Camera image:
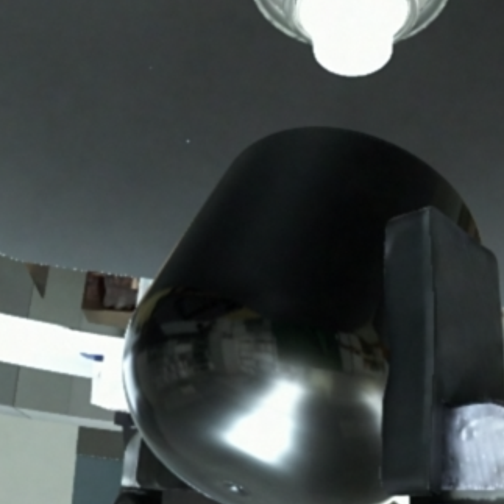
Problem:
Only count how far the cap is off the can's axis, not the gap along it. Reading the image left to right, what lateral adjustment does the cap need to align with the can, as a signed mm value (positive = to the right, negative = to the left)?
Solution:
+1.9 mm

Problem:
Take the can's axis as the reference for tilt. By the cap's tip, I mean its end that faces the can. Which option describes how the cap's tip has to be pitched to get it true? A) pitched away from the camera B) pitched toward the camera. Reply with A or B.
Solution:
B

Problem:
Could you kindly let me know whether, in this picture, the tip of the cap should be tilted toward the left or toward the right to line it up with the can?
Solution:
The tip should be tilted toward the left.

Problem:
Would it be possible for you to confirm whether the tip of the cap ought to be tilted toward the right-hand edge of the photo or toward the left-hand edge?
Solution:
It ought to be tilted toward the left-hand edge.

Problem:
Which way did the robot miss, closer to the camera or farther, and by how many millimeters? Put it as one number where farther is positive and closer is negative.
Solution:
+3.1 mm
